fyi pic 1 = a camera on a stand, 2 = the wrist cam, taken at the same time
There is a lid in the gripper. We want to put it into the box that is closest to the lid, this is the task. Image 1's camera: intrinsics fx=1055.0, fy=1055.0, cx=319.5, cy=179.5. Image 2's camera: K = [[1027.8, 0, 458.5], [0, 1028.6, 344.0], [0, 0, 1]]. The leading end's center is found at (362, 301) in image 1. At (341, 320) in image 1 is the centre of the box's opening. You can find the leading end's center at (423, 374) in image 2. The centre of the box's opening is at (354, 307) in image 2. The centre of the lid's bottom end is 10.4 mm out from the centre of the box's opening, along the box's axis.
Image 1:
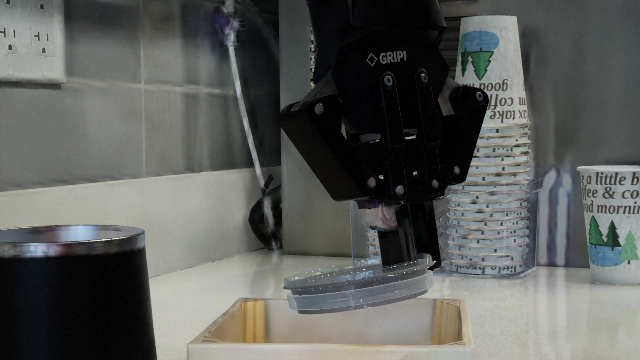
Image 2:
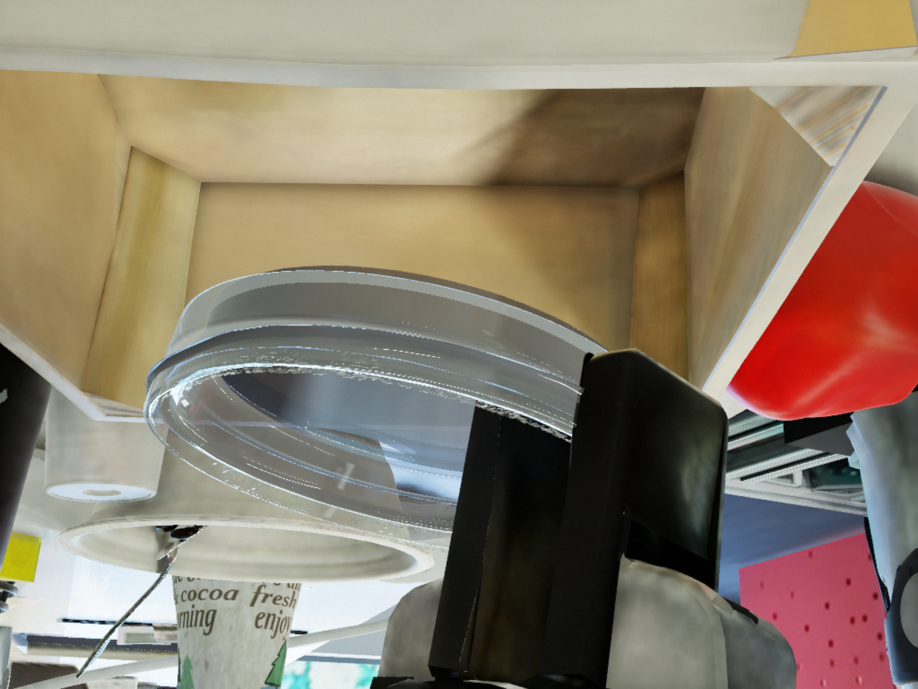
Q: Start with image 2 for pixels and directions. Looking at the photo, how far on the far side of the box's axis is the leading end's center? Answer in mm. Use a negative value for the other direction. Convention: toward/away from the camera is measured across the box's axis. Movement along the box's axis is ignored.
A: 0.6

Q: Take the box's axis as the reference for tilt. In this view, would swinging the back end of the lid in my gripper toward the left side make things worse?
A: Yes

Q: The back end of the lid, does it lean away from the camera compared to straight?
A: No

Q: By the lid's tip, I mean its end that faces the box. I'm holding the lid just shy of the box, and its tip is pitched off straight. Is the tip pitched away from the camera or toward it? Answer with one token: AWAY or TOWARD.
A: AWAY

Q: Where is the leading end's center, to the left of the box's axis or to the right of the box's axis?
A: Right
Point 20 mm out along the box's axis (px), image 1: (340, 282)
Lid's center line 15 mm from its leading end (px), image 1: (357, 272)
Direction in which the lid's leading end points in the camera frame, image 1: [0.16, 0.99, -0.02]
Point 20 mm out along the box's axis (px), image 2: (345, 428)
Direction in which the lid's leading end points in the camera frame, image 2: [0.19, -0.90, 0.40]
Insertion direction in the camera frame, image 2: [0.03, -0.93, 0.36]
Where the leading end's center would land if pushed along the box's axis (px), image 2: (426, 313)
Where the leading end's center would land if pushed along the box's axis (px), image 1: (362, 321)

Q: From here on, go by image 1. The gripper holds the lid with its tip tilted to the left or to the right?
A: The tip is tilted to the right.

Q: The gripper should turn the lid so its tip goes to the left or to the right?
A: So the tip goes to the left.
